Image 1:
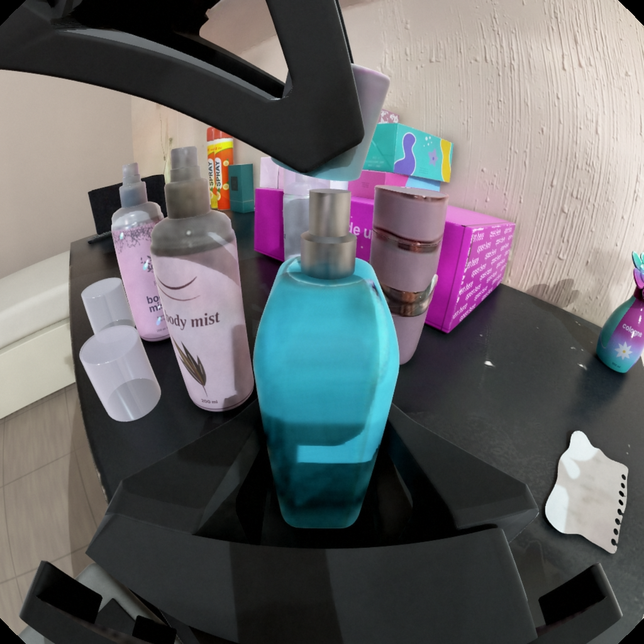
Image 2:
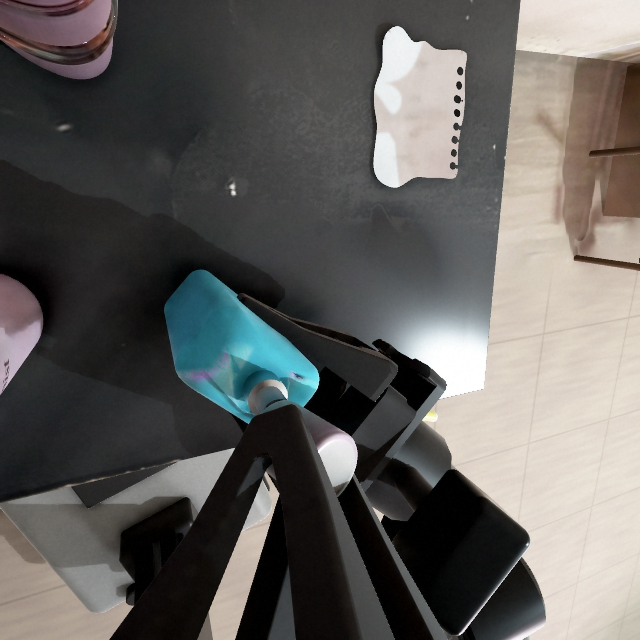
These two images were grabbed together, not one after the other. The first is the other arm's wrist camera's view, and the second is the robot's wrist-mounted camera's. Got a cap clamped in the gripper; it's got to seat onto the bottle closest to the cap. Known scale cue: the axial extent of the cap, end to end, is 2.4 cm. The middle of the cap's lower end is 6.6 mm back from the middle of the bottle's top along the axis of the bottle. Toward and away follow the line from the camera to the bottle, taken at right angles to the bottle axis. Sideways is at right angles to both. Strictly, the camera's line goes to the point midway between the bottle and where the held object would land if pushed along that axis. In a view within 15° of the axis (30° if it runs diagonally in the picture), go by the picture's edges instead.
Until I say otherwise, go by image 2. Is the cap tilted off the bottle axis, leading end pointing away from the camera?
no

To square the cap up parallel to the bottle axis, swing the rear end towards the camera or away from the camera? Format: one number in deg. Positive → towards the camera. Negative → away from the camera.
9

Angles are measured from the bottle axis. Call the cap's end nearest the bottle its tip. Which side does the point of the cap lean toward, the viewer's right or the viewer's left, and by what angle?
The viewer's left, 17°

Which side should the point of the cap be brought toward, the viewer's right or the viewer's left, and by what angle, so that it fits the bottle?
The viewer's right, 17°

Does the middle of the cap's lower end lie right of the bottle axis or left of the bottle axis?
left

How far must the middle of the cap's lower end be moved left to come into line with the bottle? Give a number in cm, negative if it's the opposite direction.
-0.30

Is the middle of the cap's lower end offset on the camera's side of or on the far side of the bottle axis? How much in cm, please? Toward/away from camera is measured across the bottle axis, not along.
0.18 cm to the far side

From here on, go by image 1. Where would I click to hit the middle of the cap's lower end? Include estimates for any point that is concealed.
[316, 163]

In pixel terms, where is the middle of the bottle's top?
[330, 190]

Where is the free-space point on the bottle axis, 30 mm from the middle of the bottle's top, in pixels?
[332, 70]

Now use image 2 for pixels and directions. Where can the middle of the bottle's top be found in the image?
[277, 413]

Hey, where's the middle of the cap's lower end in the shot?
[277, 433]

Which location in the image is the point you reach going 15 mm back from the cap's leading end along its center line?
[308, 455]

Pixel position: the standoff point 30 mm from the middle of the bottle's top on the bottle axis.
[310, 467]

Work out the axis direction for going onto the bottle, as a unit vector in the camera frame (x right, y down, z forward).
[-0.37, -0.26, 0.89]

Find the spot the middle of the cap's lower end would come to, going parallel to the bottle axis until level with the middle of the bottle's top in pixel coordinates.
[271, 422]

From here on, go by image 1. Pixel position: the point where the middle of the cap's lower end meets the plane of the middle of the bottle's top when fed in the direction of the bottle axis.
[315, 190]

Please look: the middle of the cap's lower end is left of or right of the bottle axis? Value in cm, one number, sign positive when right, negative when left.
-0.34

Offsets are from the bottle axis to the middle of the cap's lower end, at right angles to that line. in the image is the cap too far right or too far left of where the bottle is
too far left
